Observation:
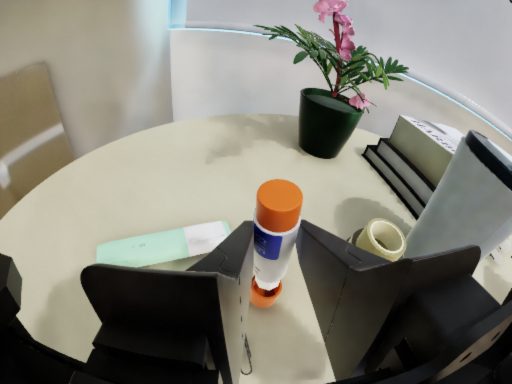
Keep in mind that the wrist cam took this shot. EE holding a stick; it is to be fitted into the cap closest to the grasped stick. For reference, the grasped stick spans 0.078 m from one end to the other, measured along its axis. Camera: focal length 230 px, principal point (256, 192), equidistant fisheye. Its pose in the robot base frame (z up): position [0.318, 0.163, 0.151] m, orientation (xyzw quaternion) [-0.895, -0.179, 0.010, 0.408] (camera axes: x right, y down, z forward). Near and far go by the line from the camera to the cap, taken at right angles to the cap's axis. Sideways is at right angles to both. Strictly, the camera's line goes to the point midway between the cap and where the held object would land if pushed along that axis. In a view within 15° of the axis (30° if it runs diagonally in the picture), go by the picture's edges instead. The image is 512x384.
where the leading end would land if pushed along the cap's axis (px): (266, 282)
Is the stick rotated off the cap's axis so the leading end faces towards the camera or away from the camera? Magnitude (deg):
4.2° away
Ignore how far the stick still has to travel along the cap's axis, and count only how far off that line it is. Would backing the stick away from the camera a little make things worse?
Yes
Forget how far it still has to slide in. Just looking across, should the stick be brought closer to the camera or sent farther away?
closer
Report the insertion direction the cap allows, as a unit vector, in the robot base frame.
[0.00, 0.00, -1.00]
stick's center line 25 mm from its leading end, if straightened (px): (275, 259)
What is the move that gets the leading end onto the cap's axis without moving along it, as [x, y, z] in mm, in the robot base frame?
[0.7, -1.8, 0.0]
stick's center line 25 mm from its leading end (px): (270, 260)
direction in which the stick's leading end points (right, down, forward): [-0.02, 0.71, 0.70]
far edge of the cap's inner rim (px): (270, 273)
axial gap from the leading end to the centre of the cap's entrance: 5.7 mm
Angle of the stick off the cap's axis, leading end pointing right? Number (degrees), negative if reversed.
5.0
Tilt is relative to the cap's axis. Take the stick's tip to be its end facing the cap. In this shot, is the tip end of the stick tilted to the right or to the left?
It's tilted to the right.
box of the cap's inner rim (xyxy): [252, 272, 279, 297]
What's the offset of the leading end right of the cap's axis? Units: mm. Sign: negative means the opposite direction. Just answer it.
-0.7
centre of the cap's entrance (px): (266, 284)
